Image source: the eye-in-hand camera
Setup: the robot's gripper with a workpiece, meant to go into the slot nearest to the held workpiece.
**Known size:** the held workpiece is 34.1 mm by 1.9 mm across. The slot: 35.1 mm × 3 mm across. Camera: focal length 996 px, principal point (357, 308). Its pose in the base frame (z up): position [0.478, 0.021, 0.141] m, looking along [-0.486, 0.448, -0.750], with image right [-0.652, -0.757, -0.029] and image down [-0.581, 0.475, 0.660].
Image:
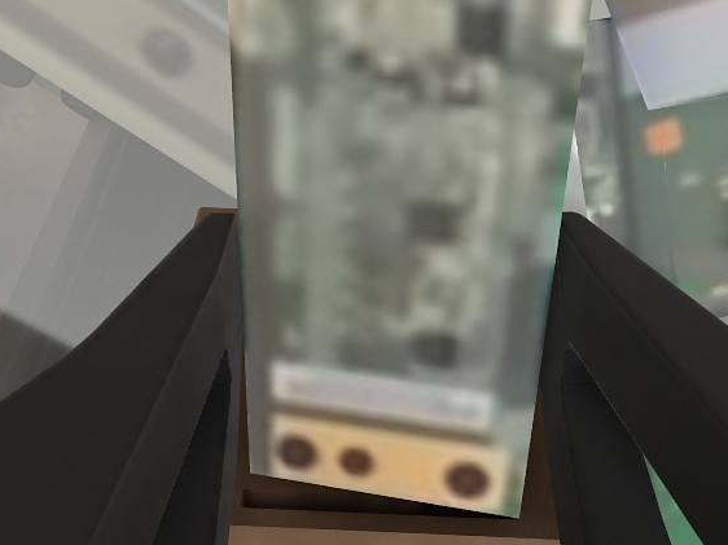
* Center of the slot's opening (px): (380, 504)
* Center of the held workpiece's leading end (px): (382, 490)
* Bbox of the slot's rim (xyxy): [240, 488, 519, 520]
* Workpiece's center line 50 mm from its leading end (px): (399, 107)
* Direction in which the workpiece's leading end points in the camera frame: [-0.02, 0.85, 0.52]
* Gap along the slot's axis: 3 mm
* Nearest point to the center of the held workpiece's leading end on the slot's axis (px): (381, 490)
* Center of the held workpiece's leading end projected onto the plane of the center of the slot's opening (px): (381, 504)
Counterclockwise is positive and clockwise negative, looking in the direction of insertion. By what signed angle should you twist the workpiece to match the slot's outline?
+11.7°
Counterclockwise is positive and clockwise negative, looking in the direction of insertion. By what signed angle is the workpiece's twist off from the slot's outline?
-11.7°
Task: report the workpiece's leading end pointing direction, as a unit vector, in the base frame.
[-0.74, 0.65, 0.17]
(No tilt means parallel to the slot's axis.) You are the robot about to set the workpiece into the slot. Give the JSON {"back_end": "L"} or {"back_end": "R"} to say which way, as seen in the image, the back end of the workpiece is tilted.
{"back_end": "L"}
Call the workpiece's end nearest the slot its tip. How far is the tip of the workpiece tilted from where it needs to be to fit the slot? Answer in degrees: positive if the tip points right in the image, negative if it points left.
+1.6°
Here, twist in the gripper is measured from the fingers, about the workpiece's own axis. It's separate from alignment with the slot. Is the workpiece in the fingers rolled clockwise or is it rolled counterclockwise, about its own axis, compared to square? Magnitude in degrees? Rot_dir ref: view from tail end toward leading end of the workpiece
Clockwise, 14.2 deg
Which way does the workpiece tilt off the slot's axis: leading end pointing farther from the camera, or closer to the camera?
Closer
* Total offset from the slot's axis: 0 mm
